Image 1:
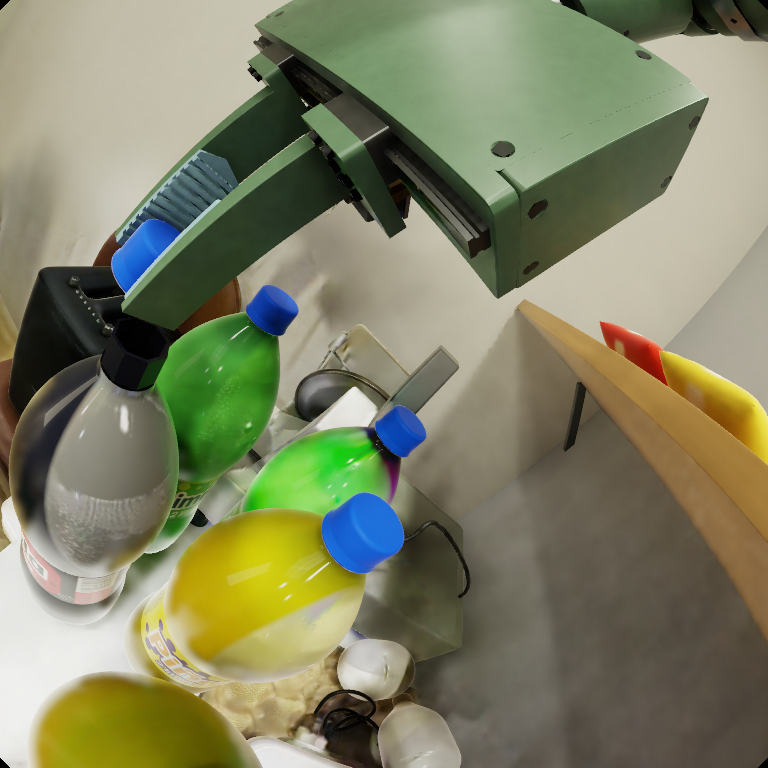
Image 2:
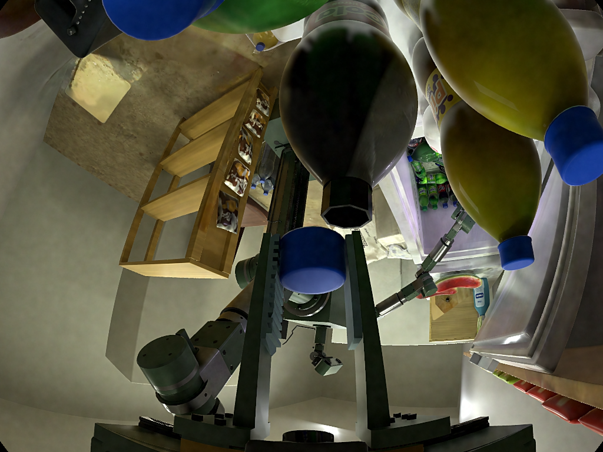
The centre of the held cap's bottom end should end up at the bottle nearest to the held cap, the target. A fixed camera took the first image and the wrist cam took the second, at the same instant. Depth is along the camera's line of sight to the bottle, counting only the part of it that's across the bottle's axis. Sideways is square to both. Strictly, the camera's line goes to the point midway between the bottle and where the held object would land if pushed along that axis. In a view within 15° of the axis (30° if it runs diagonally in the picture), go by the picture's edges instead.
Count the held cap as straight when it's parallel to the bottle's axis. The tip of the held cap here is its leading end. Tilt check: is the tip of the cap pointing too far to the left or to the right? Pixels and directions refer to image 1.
left

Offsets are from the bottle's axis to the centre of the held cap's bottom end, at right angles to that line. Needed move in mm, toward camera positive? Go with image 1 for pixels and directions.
12.4 mm

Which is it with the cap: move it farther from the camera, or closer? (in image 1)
Move it closer to the camera, 12.4 mm.

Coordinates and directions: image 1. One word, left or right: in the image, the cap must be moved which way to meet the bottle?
right

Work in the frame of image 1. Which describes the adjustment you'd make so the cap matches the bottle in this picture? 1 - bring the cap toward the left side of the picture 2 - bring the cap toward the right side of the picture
2
